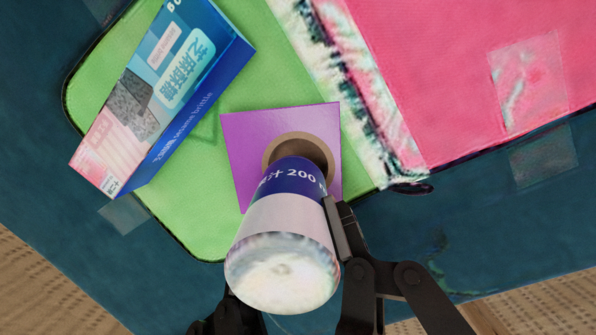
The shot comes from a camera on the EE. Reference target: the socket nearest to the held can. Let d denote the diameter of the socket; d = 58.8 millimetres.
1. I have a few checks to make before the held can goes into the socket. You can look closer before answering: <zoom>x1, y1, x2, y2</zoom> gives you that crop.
<zoom>200, 70, 440, 310</zoom>
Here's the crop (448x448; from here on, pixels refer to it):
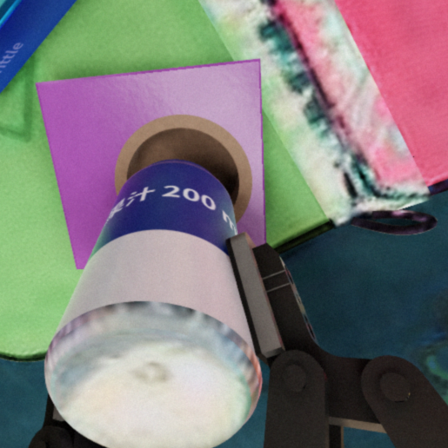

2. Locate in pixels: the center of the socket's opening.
x=182, y=184

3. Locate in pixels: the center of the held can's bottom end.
x=175, y=204

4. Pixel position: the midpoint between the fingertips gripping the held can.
x=165, y=286

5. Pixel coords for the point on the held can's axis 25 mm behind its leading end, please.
x=172, y=232

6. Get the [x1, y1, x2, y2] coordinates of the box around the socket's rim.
[127, 127, 239, 235]

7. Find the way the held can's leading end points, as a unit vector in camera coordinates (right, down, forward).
[0.05, -0.43, 0.90]

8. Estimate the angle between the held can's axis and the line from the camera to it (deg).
29

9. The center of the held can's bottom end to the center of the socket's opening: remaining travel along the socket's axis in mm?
10.0 mm

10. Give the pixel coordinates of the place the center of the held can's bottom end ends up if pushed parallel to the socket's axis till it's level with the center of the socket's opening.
x=177, y=197

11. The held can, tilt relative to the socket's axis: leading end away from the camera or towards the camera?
towards

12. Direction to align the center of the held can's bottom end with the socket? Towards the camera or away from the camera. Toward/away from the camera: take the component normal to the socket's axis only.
towards

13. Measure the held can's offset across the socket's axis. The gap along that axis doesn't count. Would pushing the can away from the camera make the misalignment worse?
Yes

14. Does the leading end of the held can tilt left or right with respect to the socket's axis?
left

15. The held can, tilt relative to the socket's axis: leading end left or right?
left
